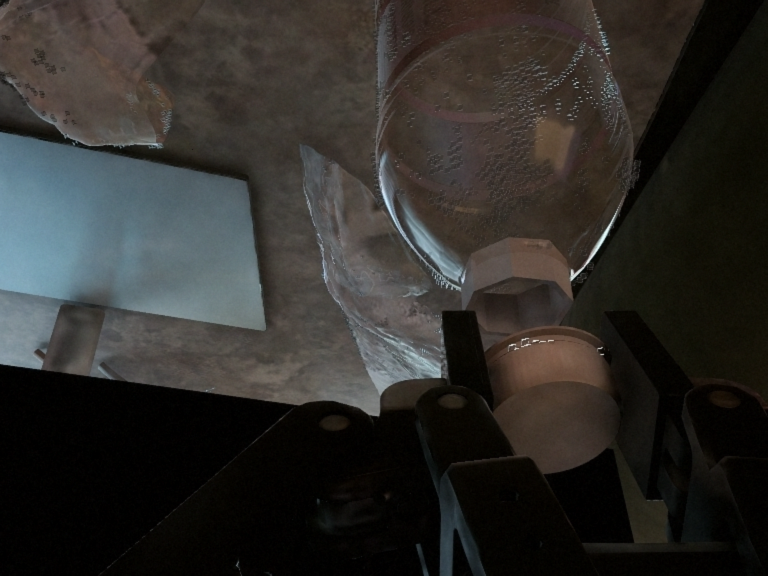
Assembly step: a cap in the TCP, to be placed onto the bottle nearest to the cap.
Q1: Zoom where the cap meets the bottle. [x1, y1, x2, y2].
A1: [340, 200, 710, 570]
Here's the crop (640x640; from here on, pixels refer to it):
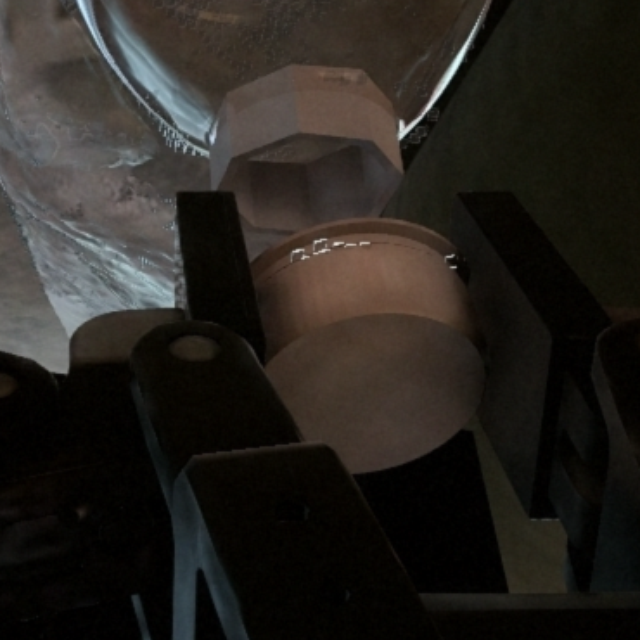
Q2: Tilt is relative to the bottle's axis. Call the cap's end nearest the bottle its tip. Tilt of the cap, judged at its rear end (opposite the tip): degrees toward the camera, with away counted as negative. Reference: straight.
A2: 15°
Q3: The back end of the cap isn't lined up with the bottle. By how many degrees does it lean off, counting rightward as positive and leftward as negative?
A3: +7°
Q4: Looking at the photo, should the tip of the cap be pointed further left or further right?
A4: It should be pointed further right.
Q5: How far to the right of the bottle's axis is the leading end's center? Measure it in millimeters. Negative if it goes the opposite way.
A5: 2.9
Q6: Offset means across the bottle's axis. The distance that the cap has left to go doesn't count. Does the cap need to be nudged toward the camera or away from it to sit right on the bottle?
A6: Away from it
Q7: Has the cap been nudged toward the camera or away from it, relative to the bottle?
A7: Toward it
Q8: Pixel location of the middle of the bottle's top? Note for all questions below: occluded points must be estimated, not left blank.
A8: (306, 188)
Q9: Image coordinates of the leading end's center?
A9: (345, 310)
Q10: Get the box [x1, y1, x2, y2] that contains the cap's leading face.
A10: [218, 216, 473, 396]
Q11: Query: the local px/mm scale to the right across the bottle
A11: 7.7
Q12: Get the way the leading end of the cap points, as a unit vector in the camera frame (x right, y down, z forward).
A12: [-0.06, -0.62, 0.79]
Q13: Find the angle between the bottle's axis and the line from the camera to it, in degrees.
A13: 56 degrees
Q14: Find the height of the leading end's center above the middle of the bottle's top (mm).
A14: 21.3 mm
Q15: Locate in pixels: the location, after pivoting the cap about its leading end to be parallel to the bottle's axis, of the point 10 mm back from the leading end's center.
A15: (355, 386)
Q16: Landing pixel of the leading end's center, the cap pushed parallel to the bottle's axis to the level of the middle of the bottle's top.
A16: (327, 165)
